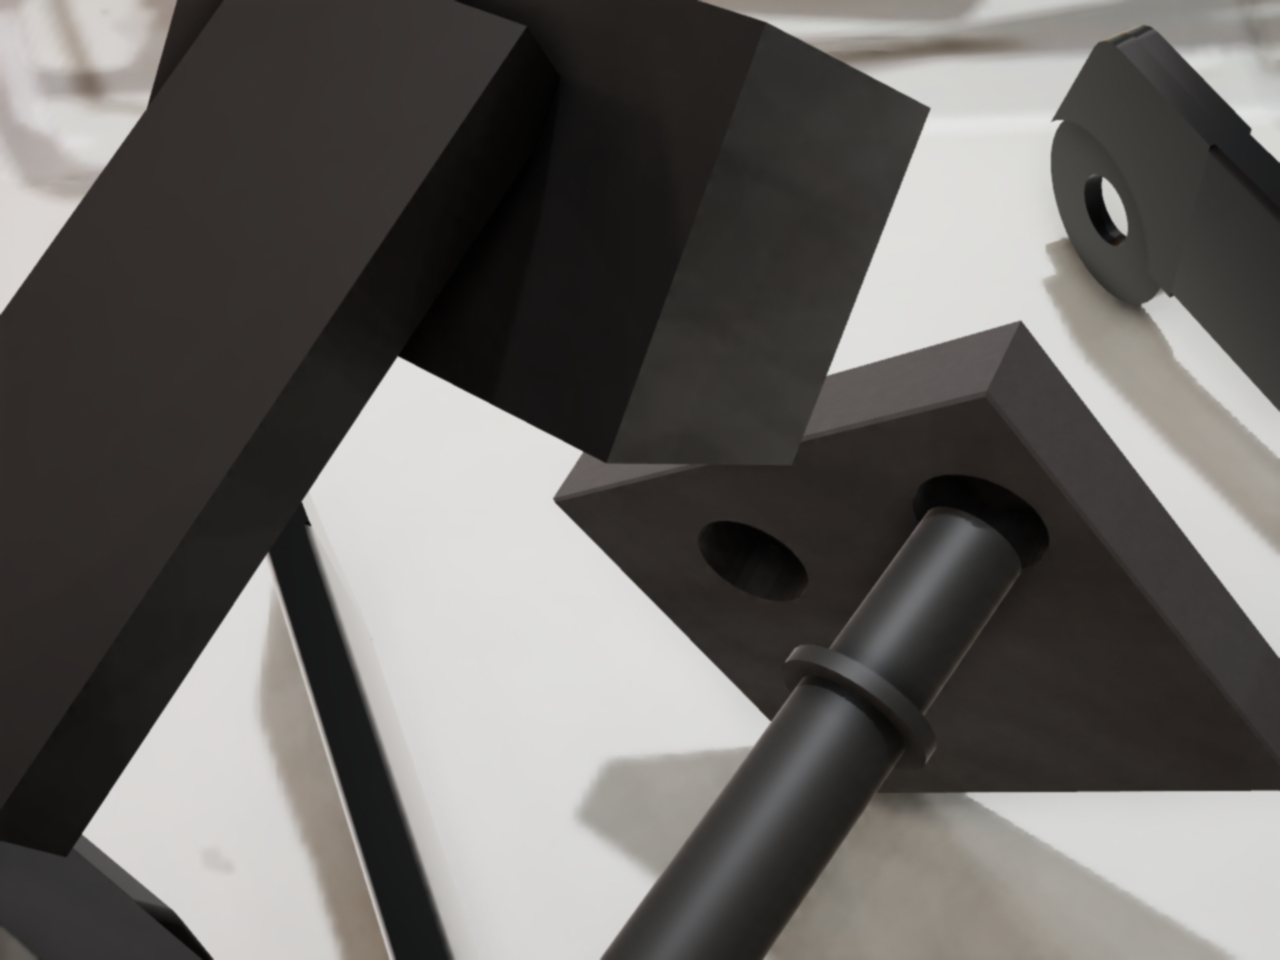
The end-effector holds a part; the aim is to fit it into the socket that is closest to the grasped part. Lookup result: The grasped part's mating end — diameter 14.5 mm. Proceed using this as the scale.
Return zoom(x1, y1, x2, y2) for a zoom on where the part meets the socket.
zoom(700, 310, 1230, 840)
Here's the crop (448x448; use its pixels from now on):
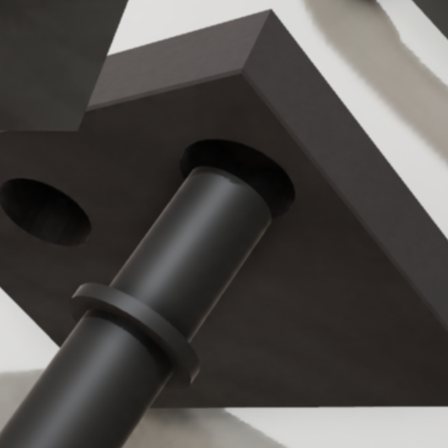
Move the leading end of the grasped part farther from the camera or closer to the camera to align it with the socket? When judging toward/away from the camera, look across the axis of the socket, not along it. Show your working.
Leading end at [230, 197], socket at [236, 180]
Gap along the axis ≈ 4.2 mm
Pushed straight in, it lands at [239, 177]
Its miss has a component of 3.3 px closer to the camera
Scale that way ≈ 3.66 px/mm
Offset = 3.3 / 3.66 = 0.9 mm
Final answer: Farther
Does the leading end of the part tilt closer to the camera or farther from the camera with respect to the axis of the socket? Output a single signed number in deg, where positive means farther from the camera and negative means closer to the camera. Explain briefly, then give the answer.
If it were straight, the part would be seen about 55° from end-on
It's seen about 64° from end-on
Its rear end leans 64 - 55 = 9° farther from the camera, so its leading end points closer to the camera
Final answer: -9
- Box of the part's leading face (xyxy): [190, 166, 271, 228]
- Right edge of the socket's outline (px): [293, 205]
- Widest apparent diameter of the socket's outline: 123 px
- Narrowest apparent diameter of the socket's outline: 70 px
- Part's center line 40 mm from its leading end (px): [89, 398]
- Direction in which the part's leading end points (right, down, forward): [0.59, -0.72, 0.36]
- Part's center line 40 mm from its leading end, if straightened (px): [133, 407]
